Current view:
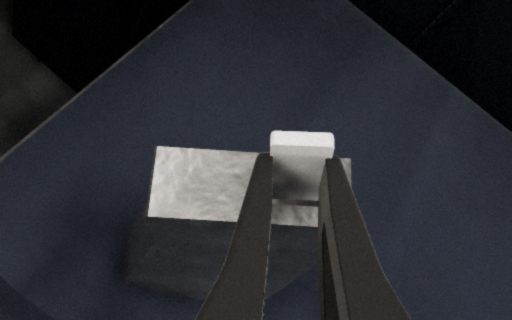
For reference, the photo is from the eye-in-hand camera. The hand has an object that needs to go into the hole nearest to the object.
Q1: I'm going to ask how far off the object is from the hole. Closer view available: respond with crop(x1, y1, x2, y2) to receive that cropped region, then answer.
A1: crop(240, 120, 370, 250)
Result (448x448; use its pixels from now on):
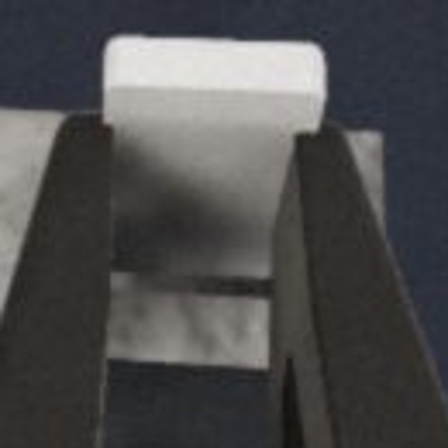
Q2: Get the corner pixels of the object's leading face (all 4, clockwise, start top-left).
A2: (99, 223), (281, 231), (281, 278), (97, 271)
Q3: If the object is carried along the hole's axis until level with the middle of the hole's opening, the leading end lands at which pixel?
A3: (186, 260)
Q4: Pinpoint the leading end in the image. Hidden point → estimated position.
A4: (189, 251)
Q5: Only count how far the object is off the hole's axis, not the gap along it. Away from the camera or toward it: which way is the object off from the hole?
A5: toward
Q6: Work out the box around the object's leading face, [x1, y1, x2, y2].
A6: [97, 223, 281, 278]
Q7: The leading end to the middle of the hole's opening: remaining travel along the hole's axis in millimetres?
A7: 2.1 mm
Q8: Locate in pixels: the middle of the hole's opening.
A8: (179, 239)
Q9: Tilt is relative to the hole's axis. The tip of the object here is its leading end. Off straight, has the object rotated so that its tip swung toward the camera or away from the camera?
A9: Toward the camera
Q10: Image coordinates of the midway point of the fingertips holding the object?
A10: (196, 153)
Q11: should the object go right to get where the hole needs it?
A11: no
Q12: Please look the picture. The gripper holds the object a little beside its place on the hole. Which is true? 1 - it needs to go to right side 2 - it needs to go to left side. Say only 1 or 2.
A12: 2
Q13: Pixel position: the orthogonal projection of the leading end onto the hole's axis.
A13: (182, 230)
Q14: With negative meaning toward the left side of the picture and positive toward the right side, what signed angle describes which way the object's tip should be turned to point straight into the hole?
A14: -5°
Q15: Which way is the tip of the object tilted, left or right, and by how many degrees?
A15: Right, 5 degrees
